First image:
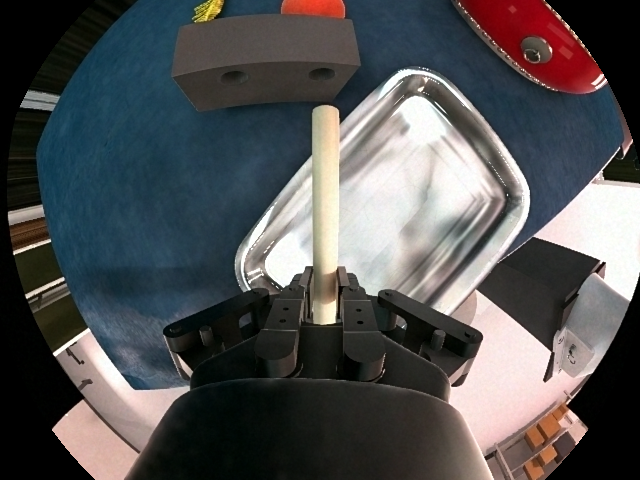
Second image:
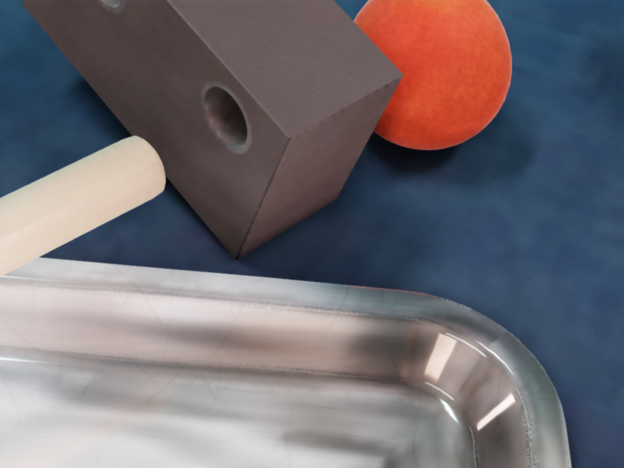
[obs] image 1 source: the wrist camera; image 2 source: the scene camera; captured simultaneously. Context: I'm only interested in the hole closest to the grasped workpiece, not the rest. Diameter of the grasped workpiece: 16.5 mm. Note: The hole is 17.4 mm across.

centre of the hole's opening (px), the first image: (321, 74)
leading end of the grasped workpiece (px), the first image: (325, 107)
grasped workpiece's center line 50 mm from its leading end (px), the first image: (325, 185)
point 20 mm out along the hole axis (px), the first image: (324, 101)
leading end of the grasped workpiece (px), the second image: (153, 161)
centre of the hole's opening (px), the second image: (225, 117)
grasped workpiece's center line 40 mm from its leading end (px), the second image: (11, 231)
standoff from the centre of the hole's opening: 24 mm
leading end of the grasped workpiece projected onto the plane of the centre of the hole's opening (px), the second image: (225, 123)
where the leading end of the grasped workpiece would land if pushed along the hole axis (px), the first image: (322, 75)
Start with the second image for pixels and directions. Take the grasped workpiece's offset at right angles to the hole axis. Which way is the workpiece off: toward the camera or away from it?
Away from the camera, 1 mm.
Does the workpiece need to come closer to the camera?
Yes.
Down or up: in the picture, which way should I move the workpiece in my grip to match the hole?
up
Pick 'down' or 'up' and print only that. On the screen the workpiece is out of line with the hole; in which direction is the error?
down
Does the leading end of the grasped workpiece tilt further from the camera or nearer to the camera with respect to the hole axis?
nearer
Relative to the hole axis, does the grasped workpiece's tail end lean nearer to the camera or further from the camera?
further
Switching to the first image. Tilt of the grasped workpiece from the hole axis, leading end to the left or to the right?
right
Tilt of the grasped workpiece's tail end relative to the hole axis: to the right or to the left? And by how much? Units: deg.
left, 5°
